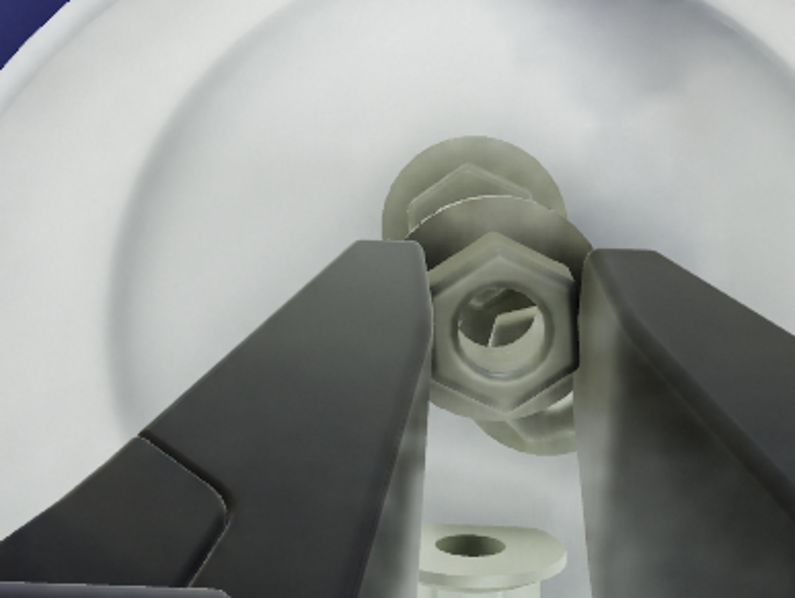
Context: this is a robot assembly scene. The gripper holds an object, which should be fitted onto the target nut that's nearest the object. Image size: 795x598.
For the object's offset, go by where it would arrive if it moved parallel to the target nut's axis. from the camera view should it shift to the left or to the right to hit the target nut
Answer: to the left
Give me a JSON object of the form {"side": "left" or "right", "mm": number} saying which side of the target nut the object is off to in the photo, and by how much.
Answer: {"side": "right", "mm": 2.0}
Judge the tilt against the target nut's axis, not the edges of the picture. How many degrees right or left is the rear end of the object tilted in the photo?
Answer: 5.9° right.
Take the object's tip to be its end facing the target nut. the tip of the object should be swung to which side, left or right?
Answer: right
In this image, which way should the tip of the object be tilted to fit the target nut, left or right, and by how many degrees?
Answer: Right, 5.9 degrees
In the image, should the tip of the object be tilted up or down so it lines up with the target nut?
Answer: down
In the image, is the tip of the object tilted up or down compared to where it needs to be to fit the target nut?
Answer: up
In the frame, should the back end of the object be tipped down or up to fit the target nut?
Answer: up
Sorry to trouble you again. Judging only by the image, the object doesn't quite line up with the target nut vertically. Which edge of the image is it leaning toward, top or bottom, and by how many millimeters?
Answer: Bottom, 1.1 mm
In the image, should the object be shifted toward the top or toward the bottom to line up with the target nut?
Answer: Toward the top
